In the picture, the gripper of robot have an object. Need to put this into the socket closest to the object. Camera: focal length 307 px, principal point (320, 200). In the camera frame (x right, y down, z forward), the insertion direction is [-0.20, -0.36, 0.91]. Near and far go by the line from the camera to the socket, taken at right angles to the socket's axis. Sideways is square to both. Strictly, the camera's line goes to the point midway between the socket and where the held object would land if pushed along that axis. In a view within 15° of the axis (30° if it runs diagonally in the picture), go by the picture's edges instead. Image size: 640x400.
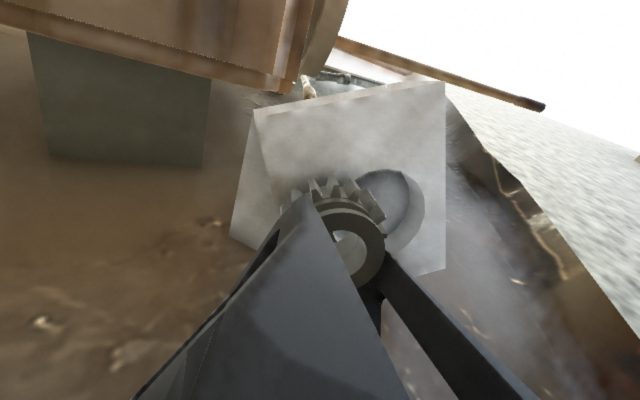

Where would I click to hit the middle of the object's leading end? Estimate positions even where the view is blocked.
(328, 223)
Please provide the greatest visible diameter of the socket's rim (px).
99
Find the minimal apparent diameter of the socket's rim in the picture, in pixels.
83
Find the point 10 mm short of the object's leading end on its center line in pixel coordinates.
(332, 236)
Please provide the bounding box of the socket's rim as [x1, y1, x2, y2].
[331, 169, 424, 259]
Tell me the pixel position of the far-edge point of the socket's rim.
(401, 249)
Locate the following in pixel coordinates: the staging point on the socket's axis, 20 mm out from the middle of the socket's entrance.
(402, 240)
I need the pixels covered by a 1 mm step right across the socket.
2.5
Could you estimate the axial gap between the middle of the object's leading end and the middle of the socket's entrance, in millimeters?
2.3
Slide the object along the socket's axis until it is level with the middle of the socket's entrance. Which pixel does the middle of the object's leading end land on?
(327, 220)
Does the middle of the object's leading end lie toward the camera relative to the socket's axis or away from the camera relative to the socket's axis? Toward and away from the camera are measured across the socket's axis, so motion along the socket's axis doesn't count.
toward
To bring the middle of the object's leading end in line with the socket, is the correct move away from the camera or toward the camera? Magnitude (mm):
12.6 mm away
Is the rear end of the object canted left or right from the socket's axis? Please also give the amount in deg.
5 degrees left
